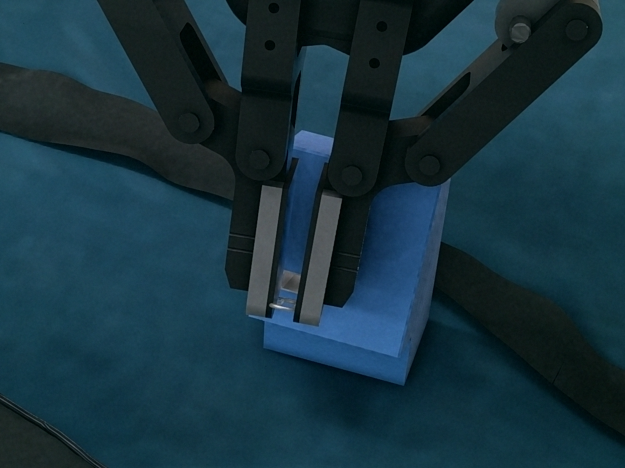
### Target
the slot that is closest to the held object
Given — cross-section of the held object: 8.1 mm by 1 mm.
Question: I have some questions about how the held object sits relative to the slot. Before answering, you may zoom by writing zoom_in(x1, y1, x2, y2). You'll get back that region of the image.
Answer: zoom_in(230, 250, 350, 370)
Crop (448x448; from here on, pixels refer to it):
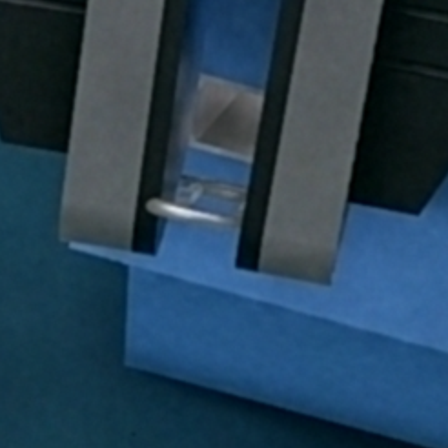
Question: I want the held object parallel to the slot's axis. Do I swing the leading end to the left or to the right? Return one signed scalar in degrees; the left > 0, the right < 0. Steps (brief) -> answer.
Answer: Leading end at (225,188)
30 mm back along its center line: (196,216)
If it were straight, that would be at (126,306)
The difference has a component of 67.0 px to the right
At about 14.5 px/mm, that's 67.0 / 14.5 = 4.6 mm
Its rear end leans asin(4.6 / 30) = 9° that way, so its leading end points to the left
Final answer: -9
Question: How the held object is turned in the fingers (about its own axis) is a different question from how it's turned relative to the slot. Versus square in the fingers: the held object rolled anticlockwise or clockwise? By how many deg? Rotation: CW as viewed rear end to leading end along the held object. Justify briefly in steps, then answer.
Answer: Across its leading end, its midline runs from (181,179) to (269,197)
Square in the fingers, that would run from (181,180) to (269,196)
So it's rolled about 1° clockwise
Final answer: 1° clockwise
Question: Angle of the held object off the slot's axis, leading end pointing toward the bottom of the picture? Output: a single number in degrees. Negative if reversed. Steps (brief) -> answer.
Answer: Leading end at (225,188)
30 mm back along its center line: (196,216)
If it were straight, that would be at (126,306)
The difference has a component of 89.3 px toward the top of the picture
At about 14.29 px/mm, that's 89.3 / 14.29 = 6.2 mm
Its rear end leans asin(6.2 / 30) = 12° that way, so its leading end points toward the bottom of the picture
Final answer: 12
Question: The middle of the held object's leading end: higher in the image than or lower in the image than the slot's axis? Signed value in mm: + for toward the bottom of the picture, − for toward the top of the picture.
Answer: 1.5
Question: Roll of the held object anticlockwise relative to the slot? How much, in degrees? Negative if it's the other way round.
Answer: 3
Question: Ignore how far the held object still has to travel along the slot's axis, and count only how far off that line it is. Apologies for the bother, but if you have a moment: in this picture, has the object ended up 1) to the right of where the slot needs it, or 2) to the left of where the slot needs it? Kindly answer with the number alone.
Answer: 2
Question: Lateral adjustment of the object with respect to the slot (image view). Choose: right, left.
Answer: Right
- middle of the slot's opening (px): (268,129)
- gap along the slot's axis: 10.8 mm
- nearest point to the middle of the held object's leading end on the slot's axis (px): (235,168)
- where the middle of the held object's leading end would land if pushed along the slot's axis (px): (258,149)
